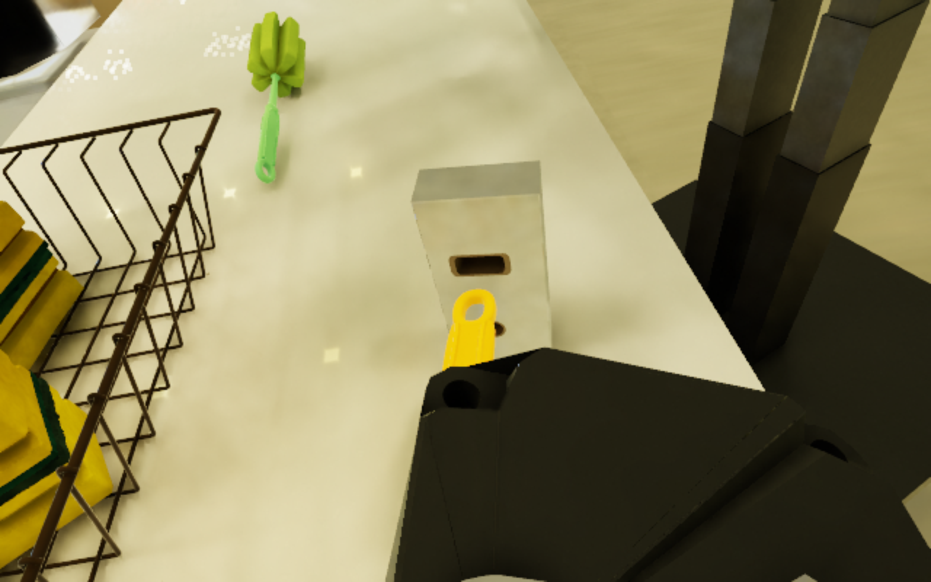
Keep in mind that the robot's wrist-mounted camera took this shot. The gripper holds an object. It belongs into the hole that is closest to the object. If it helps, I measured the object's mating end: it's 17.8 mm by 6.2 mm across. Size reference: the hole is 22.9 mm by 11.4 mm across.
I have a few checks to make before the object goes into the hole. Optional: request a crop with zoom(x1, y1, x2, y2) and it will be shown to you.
zoom(390, 190, 590, 390)
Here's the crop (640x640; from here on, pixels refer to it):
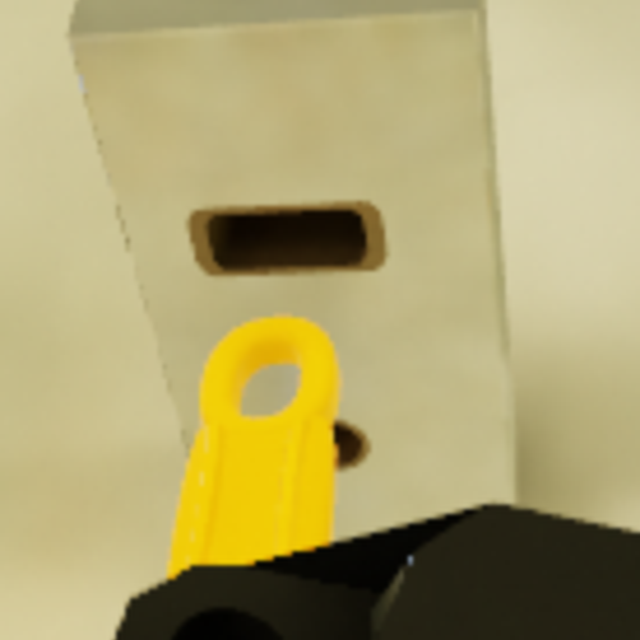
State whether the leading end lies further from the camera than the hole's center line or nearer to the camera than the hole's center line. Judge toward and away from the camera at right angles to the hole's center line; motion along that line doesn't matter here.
nearer
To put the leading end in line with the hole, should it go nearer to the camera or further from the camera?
further
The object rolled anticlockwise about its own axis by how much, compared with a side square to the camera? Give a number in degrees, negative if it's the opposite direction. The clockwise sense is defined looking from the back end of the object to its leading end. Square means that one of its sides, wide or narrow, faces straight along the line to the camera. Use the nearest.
17
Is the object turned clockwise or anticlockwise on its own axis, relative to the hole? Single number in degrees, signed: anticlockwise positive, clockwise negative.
4
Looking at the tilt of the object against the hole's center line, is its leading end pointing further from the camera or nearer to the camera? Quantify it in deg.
further, 7°
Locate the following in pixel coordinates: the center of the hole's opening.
(287, 240)
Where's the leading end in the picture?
(277, 329)
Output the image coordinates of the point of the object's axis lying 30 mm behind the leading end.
(257, 493)
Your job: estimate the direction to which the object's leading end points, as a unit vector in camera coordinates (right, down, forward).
[0.10, -0.66, 0.75]
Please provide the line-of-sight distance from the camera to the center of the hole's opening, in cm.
25.1 cm
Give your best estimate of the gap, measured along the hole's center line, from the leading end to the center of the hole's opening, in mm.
21.1 mm
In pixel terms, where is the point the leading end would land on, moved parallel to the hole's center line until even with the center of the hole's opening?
(290, 217)
